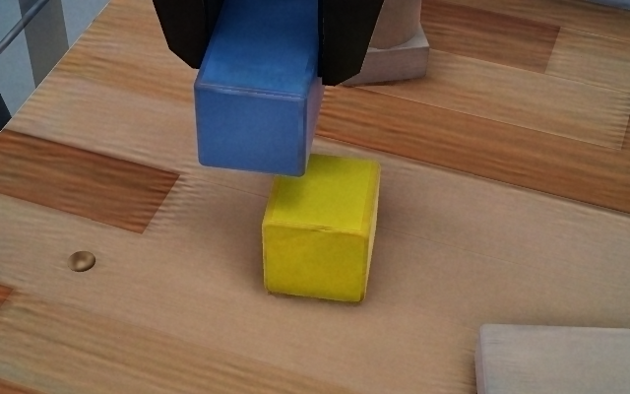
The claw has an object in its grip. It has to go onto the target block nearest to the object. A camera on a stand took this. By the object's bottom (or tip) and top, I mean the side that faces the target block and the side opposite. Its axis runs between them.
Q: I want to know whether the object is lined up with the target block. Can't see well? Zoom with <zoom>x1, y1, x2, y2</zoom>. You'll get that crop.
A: <zoom>40, 0, 430, 390</zoom>
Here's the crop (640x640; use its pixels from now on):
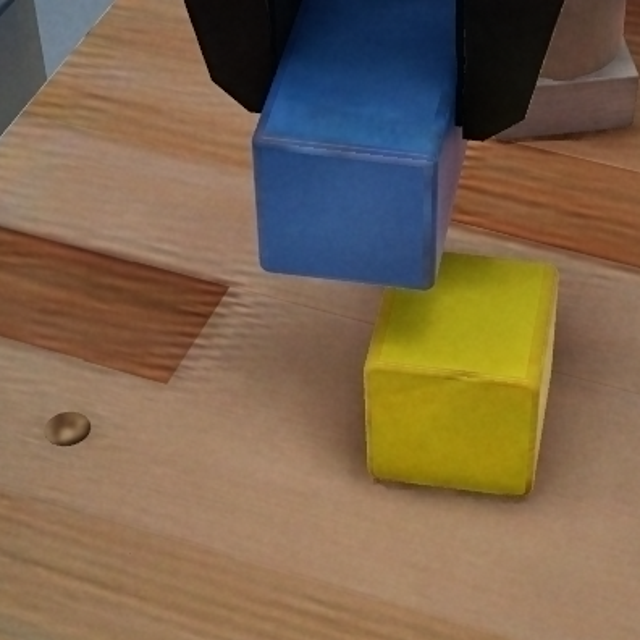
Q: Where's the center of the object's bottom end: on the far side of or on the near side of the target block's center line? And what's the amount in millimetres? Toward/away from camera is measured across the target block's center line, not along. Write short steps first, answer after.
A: Bottom at x=378, y=168, target block at x=464, y=311
Gap along the axis ≈ 12.1 mm
Pushed straight on, it lands at x=379, y=219
Its miss has a component of 91.3 px to the far side
Scale that way ≈ 3.9 px/mm
Offset = 91.3 / 3.9 = 23.4 mm
Answer: far side, 23.4 mm
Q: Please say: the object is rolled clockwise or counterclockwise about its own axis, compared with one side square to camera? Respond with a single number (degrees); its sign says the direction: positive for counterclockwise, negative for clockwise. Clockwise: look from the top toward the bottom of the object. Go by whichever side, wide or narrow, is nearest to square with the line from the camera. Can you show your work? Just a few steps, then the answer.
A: Across its bottom, its midline runs from x=296, y=158 to x=461, y=177
Square to the camera, that would run from x=294, y=168 to x=461, y=167
So it's rolled about 11° clockwise
Answer: -11
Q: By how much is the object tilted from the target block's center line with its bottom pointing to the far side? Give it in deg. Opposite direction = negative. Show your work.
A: Bottom at x=378, y=168
20 mm back along its center line: x=377, y=76
If it were straight, that would be at x=376, y=76
The difference has a component of 0.3 px to the far side
At about 3.66 px/mm, that's 0.3 / 3.66 = 0.1 mm
Its top leans asin(0.1 / 20) = 0° that way
Answer: 0
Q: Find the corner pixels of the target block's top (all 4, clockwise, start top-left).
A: x=395, y=241, x=559, y=260, x=538, y=386, x=363, y=365
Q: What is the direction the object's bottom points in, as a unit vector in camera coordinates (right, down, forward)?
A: [-0.02, 0.71, 0.70]
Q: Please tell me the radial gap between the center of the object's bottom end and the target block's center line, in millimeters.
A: 27.7 mm
